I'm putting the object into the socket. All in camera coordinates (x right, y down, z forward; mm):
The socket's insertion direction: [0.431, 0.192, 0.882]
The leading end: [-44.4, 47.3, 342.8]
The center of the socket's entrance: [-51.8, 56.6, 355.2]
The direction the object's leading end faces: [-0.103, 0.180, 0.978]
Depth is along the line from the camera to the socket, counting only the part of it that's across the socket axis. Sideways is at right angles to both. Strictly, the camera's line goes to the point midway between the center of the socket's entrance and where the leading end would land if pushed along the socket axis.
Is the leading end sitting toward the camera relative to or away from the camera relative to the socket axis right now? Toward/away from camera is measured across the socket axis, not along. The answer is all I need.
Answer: toward
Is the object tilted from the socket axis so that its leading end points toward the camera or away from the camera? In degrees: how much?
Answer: away, 31.4 degrees
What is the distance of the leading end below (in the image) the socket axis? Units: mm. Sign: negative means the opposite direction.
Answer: -7.9
